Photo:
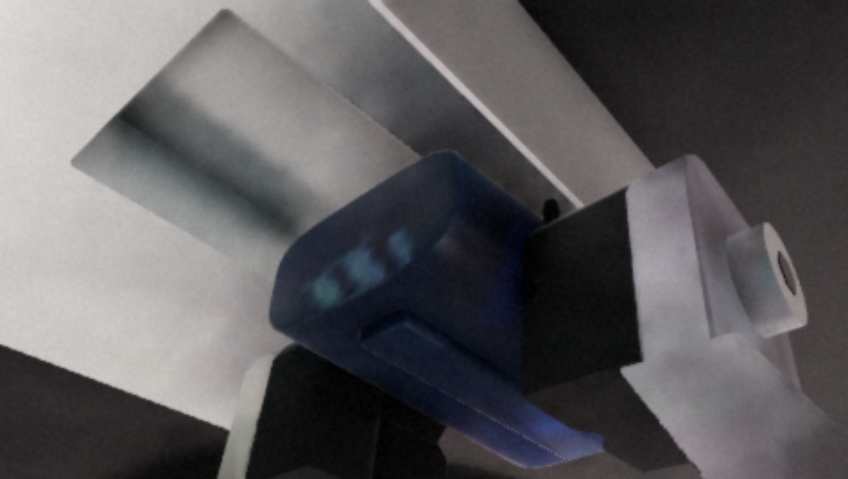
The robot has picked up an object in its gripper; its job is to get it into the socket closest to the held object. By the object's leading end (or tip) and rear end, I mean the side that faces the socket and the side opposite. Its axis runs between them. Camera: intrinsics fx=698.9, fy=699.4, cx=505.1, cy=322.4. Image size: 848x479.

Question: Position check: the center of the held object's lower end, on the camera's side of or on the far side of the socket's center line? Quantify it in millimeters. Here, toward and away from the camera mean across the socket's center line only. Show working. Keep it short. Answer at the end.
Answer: Leading end at (499, 284), socket at (331, 220)
Gap along the axis ≈ 2.5 mm
Pushed straight in, it lands at (499, 266)
Its miss has a component of 30.9 px away from the camera
Scale that way ≈ 6.2 px/mm
Offset = 30.9 / 6.2 = 5.0 mm
So: 5.0 mm to the far side
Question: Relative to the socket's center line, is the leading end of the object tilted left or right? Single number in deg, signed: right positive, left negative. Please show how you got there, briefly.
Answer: Leading end at (499, 284)
10 mm back along its center line: (499, 367)
If it were straight, that would be at (500, 366)
The difference has a component of 0.5 px left
At about 10.08 px/mm, that's 0.5 / 10.08 = 0.0 mm
Its rear end leans asin(0.0 / 10) = 0° that way
So: 0
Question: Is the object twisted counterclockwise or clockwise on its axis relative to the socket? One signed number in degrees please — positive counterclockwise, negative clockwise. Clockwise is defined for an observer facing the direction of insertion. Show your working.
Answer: Across its leading end, its midline runs from (421, 320) to (591, 242)
Matched to the socket, that would run from (421, 320) to (591, 242)
So it's rolled about 0°
So: 0
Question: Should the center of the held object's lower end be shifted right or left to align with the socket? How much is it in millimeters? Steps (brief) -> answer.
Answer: Leading end at (499, 284), socket at (331, 220)
Gap along the axis ≈ 2.5 mm
Pushed straight in, it lands at (499, 266)
Its miss has a component of 170.7 px right
Scale that way ≈ 9.75 px/mm
Offset = 170.7 / 9.75 = 17.5 mm
So: 17.5 mm left
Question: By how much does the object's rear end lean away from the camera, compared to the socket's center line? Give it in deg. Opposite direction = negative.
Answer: 1
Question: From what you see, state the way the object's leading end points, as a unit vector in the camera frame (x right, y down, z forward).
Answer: [0.00, -0.85, 0.53]
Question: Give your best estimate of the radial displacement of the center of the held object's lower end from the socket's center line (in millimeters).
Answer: 18.2
